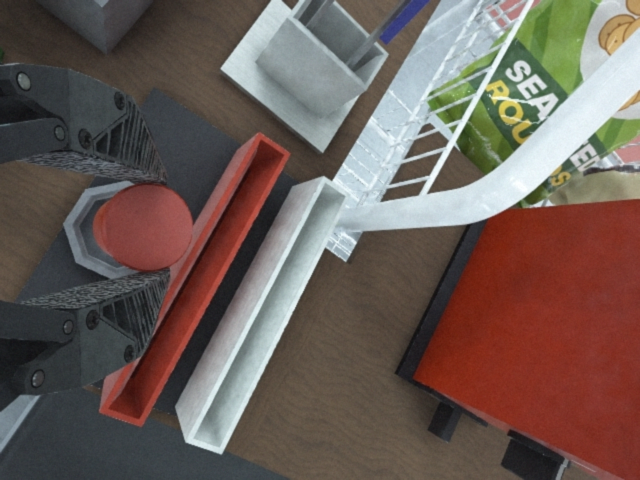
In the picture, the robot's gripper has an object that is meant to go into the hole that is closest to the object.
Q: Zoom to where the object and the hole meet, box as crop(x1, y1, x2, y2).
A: crop(30, 120, 220, 310)
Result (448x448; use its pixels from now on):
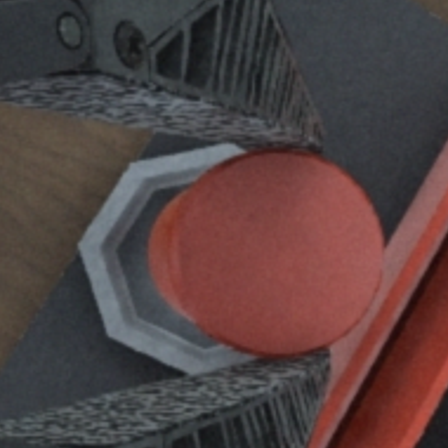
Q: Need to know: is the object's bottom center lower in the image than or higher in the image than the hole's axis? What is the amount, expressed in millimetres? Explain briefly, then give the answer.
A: Bottom at [230, 254], hole at [215, 259]
Gap along the axis ≈ 33.7 mm
Pushed straight in, it lands at [229, 258]
Its miss has a component of 1.3 px toward the top of the picture
Scale that way ≈ 4.07 px/mm
Offset = 1.3 / 4.07 = 0.3 mm
Final answer: Higher, 0.3 mm
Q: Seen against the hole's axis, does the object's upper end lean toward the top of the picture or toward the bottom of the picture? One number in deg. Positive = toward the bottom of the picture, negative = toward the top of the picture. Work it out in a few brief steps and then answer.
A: Bottom at [230, 254]
30 mm back along its center line: [279, 253]
If it were straight, that would be at [230, 249]
The difference has a component of 3.1 px toward the bottom of the picture
At about 5.25 px/mm, that's 3.1 / 5.25 = 0.6 mm
Its upper end leans asin(0.6 / 30) = 1° that way, so its bottom points toward the top of the picture
Final answer: +1
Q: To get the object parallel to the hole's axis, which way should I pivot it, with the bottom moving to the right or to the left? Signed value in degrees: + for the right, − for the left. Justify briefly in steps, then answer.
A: Bottom at [230, 254]
30 mm back along its center line: [279, 253]
If it were straight, that would be at [230, 249]
The difference has a component of 49.1 px to the right
At about 5.71 px/mm, that's 49.1 / 5.71 = 8.6 mm
Its upper end leans asin(8.6 / 30) = 17° that way, so its bottom points to the left
Final answer: +17
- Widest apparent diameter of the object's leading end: 158 px
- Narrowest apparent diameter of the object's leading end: 149 px
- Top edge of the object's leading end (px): [230, 179]
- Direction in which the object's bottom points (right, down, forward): [-0.66, -0.02, 0.75]
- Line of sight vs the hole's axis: 1 deg
